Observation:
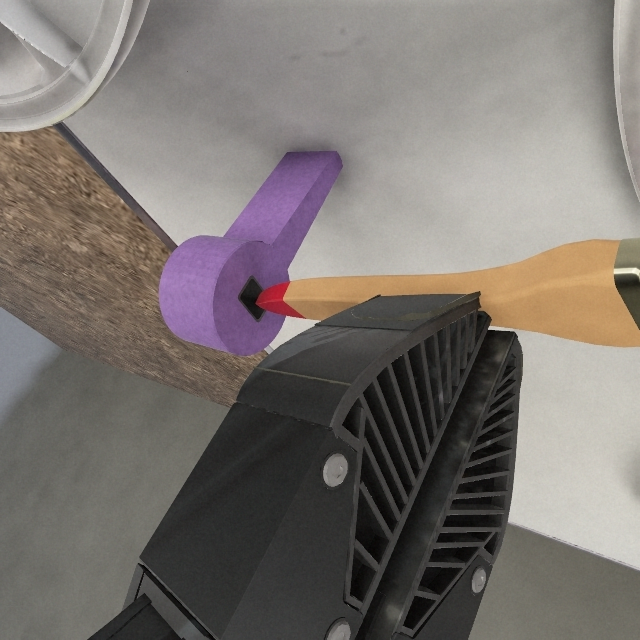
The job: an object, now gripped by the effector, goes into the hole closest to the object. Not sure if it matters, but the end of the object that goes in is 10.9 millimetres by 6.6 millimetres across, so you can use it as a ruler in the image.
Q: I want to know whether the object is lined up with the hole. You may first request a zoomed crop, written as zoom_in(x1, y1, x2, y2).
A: zoom_in(240, 200, 390, 350)
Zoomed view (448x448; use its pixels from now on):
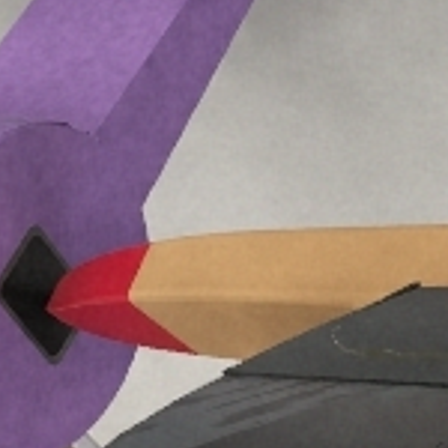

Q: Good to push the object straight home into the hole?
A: Not yet. Swing the object's rear end 6 deg toward the bottom of the picture and 16 deg further from the camera, pivoting on its leading end. Turn it 6 deg clockwise, as seen from its rear end. Then guide it straight in.

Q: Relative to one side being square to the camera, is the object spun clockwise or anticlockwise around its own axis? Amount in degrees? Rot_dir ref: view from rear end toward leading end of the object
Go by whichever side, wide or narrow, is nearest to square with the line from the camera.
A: clockwise, 32 deg

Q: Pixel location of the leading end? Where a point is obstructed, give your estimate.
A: (62, 300)

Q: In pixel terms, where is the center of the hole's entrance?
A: (45, 296)

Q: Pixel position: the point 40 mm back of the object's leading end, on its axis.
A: (328, 298)

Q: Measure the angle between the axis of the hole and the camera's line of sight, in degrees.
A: 49 deg

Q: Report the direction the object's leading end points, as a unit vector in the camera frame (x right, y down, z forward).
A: [-0.66, -0.02, 0.75]

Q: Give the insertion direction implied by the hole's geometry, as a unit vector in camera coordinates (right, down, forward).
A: [-0.82, -0.17, 0.54]

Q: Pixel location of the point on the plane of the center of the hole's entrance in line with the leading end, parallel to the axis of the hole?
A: (44, 297)

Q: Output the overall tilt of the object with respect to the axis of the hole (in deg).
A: 17 deg
